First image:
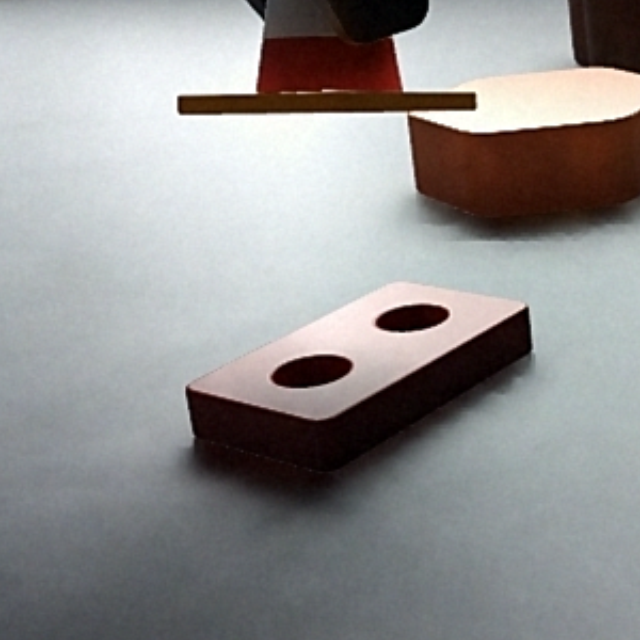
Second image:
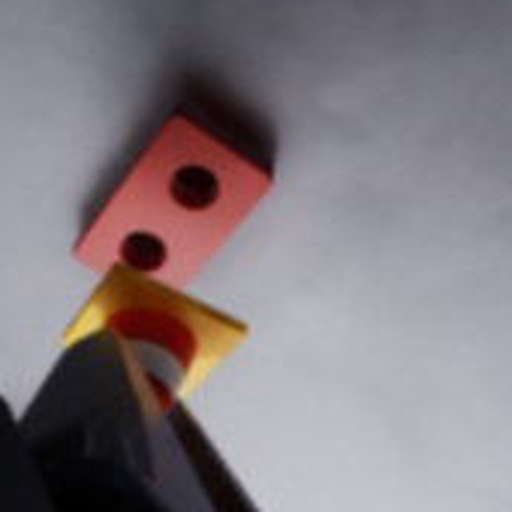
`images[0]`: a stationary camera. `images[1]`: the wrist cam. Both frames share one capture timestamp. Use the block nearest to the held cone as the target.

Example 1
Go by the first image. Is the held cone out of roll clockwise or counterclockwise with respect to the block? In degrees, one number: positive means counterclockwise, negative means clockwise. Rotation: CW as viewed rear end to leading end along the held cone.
4
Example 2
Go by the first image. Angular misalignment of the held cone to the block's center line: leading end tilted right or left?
Left
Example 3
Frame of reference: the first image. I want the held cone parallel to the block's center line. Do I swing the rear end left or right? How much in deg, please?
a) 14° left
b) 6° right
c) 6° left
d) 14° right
c
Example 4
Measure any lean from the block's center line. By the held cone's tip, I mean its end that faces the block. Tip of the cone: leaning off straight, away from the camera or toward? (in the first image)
Toward
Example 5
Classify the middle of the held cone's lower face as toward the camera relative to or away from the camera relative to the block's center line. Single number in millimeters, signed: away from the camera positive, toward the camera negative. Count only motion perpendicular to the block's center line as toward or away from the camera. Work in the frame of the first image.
7.0
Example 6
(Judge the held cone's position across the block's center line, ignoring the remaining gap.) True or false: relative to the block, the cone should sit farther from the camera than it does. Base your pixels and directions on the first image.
False
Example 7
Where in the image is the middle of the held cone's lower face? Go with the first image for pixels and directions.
(330,113)
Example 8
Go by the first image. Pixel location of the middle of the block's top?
(362,343)
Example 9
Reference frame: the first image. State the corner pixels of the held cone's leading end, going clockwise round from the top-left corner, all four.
(173,115), (316,113), (480,111), (347,113)
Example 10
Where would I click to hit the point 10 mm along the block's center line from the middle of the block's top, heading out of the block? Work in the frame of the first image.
(352,272)
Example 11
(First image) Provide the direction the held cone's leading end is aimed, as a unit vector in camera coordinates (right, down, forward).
[0.01, 0.99, 0.15]
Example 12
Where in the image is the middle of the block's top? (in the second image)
(168,220)
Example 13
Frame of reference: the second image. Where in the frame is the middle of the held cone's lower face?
(152,330)
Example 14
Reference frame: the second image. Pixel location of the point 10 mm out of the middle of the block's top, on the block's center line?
(160,245)
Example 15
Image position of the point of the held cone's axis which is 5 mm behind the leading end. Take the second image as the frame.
(146,350)
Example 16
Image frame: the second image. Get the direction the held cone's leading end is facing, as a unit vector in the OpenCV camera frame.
[0.21, -0.80, 0.57]
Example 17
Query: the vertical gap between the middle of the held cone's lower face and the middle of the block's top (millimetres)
29.5 mm
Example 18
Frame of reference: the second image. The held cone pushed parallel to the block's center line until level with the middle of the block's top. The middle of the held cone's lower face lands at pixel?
(174,248)
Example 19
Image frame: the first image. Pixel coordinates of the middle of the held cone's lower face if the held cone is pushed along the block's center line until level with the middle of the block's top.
(360,324)
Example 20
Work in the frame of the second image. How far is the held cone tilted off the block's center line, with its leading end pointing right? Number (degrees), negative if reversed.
0
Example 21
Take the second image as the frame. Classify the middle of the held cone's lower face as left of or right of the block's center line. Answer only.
Right
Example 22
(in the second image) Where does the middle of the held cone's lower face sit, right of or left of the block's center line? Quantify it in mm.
Right, 3.0 mm
